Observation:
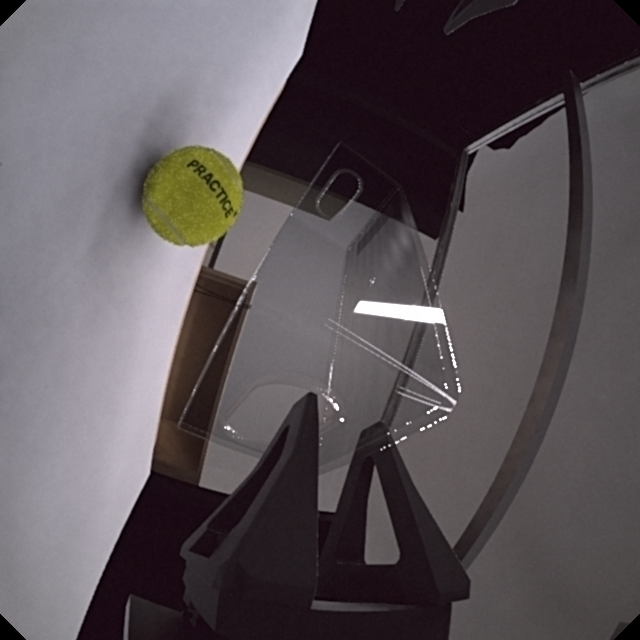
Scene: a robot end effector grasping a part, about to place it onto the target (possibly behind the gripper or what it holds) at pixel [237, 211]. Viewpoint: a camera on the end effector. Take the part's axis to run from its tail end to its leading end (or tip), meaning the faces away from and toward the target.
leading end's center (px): (283, 226)
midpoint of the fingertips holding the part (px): (340, 413)
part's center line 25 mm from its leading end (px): (315, 246)
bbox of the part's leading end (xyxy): [174, 140, 340, 431]
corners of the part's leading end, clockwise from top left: (340, 140), (174, 431), (243, 291), (291, 214)
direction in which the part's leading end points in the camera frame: [-0.84, -0.48, -0.26]
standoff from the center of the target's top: 30.9 mm
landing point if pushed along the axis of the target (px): (238, 211)

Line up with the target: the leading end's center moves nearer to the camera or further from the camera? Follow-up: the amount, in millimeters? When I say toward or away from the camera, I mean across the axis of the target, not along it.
Unclear from this view: probably between 7.0 mm nearer and 11.0 mm further. I'd look again from closer, or from another side.

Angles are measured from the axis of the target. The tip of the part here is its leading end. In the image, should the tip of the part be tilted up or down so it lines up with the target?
down

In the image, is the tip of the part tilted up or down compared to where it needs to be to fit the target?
up

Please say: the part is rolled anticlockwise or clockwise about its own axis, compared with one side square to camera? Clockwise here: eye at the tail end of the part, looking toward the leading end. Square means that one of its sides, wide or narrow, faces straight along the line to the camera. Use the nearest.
anticlockwise
